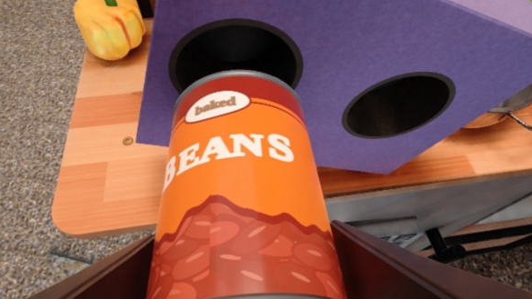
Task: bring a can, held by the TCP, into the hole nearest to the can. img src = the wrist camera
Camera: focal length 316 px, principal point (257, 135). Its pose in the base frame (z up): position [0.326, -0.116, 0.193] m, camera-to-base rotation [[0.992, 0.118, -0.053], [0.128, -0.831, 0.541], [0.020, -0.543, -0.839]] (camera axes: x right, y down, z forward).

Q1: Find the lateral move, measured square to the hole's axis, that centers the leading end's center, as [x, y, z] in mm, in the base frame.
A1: [0.2, 0.0, -0.3]
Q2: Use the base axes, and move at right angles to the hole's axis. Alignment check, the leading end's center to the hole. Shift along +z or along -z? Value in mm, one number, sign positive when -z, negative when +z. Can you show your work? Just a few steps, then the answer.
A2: Move right ≈ 0.2 mm, along [0.98, 0.20, 0.01]
Move farther from the camera ≈ 0.3 mm, along [0.00, 0.00, -1.00]
z: 0.2 × 0.01 + 0.3 × -1.0 = -0.3 mm
So: +0.3
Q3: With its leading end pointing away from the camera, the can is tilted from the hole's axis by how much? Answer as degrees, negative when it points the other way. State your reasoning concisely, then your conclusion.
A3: If it were straight, the can would be seen about 55° from end-on
It's seen about 45° from end-on
Its rear end leans 55 - 45 = 10° closer to the camera, so its leading end points farther from the camera
So: +10
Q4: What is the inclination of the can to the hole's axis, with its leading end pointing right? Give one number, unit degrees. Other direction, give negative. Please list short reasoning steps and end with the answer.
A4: Leading end at (239, 122)
50 mm back along its center line: (245, 268)
If it were straight, that would be at (247, 277)
The difference has a component of 1.6 px left
At about 3.97 px/mm, that's 1.6 / 3.97 = 0.4 mm
Its rear end leans asin(0.4 / 50) = 0° that way
So: 0
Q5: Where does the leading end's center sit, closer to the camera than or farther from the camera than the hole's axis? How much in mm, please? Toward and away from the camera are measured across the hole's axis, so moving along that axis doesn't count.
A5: Closer, 0.3 mm
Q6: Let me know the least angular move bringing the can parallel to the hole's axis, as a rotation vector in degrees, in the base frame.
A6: [9, 2, 1]
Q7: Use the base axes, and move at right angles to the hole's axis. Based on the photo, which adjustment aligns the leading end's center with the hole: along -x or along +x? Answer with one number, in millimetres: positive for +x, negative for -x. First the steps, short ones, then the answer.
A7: Move right ≈ 0.2 mm, along [0.98, 0.20, 0.01]
Move farther from the camera ≈ 0.3 mm, along [0.00, 0.00, -1.00]
x: 0.2 × 0.98 + 0.3 × 0.0 = 0.2 mm
So: +0.2
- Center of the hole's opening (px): (237, 75)
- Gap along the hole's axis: 22.5 mm
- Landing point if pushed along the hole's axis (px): (236, 74)
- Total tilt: 9°
